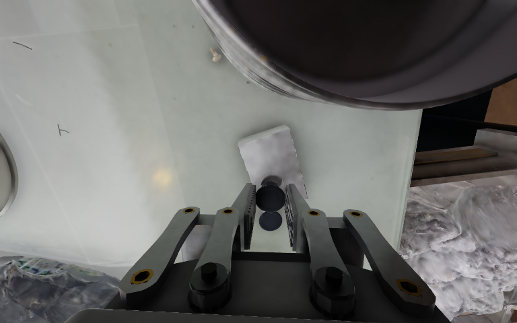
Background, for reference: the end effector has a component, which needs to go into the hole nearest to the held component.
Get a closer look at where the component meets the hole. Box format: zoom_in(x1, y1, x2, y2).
zoom_in(210, 140, 310, 240)
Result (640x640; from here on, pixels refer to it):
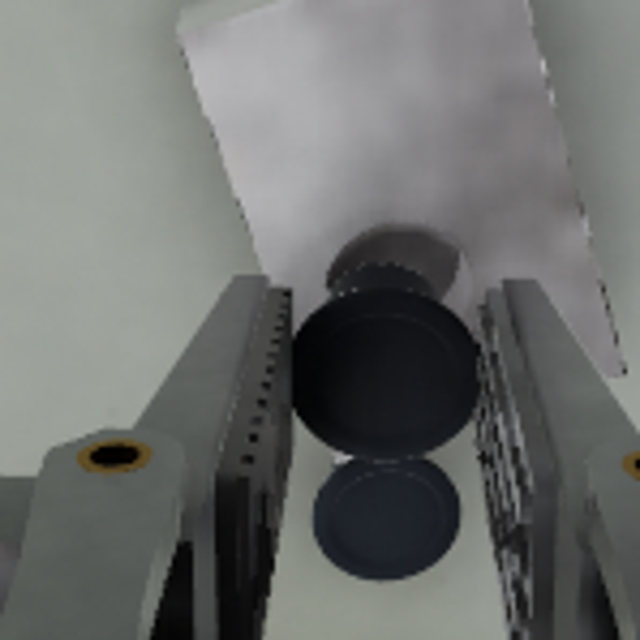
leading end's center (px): (383, 314)
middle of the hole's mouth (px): (398, 289)
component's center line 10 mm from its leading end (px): (383, 352)
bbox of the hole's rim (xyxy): [325, 222, 470, 354]
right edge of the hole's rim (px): (469, 271)
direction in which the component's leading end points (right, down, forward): [0.05, -0.36, 0.93]
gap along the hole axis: 11.4 mm
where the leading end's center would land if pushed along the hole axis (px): (374, 278)
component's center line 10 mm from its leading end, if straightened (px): (392, 349)
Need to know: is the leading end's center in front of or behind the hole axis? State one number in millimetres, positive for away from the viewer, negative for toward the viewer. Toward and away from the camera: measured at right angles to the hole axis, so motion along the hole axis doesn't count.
-2.8
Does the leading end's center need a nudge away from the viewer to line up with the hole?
yes
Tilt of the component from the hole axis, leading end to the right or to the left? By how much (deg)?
6.5 degrees right
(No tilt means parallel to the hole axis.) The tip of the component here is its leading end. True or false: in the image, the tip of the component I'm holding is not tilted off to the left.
True
